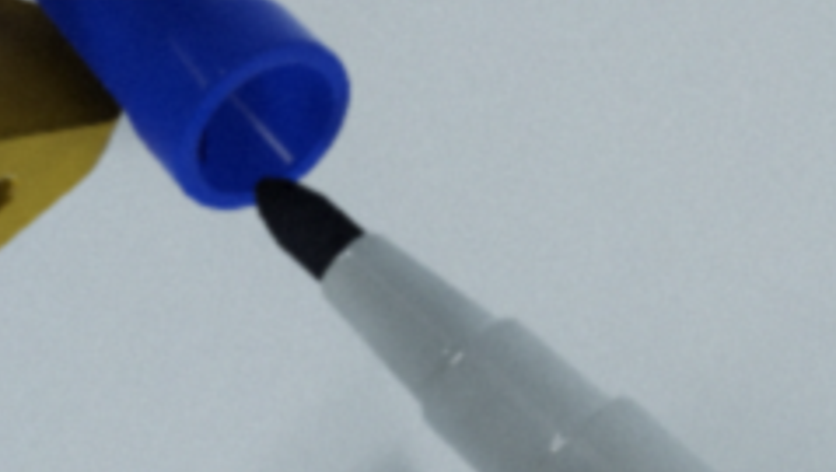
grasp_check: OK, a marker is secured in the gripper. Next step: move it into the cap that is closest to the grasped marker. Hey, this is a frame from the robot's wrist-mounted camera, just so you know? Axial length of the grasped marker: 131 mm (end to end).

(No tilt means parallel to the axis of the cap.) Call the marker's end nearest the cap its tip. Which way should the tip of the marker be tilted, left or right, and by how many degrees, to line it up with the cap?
Right, 5 degrees
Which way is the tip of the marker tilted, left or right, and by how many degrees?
Left, 5 degrees
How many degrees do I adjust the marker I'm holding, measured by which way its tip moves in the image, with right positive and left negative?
5°
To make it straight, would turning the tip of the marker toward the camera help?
No
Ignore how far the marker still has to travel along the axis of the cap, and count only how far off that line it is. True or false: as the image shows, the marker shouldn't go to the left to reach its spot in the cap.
True
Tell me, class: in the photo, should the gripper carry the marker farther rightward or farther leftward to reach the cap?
It should carry it farther rightward.
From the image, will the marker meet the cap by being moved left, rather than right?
No
